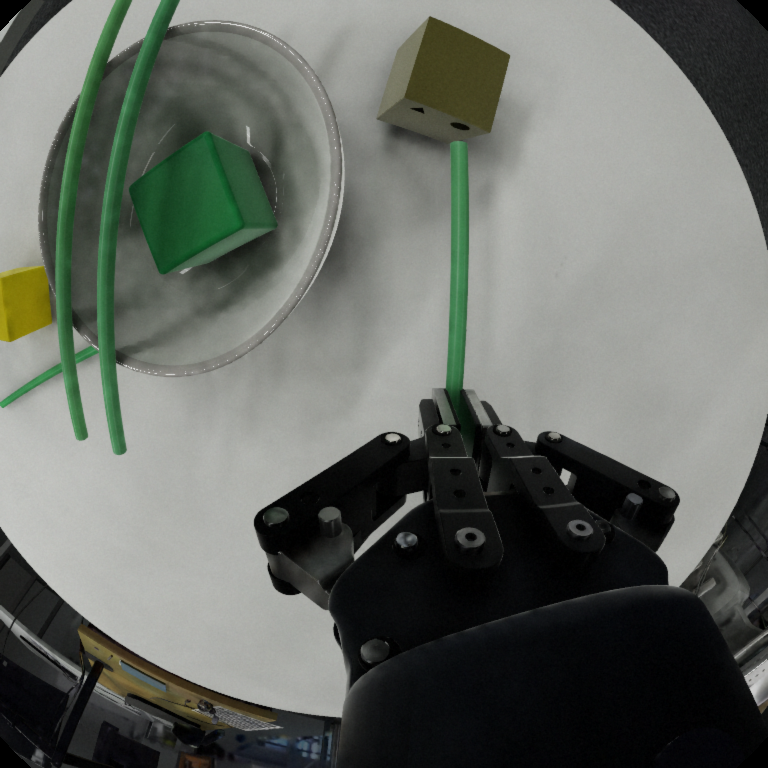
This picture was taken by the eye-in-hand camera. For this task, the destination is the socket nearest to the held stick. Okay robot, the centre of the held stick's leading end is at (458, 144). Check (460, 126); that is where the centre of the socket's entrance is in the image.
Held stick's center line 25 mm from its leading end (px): (459, 194)
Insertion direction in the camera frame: [0.25, -0.88, -0.40]
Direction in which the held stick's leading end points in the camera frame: [0.02, -0.96, -0.26]
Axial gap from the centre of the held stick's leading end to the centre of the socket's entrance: 9.2 mm
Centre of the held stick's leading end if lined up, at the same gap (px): (455, 143)
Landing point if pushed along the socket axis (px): (463, 127)
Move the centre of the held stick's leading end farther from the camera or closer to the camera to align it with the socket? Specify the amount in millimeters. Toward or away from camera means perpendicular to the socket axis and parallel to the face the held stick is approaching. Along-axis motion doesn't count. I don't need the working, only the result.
0.5 mm farther
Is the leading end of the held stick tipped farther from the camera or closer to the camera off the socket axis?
Farther
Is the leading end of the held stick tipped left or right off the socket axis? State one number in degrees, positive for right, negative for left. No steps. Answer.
-14
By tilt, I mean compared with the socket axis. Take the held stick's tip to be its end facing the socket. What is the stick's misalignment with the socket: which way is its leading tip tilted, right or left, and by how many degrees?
Left, 14 degrees
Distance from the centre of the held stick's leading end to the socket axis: 1.8 mm
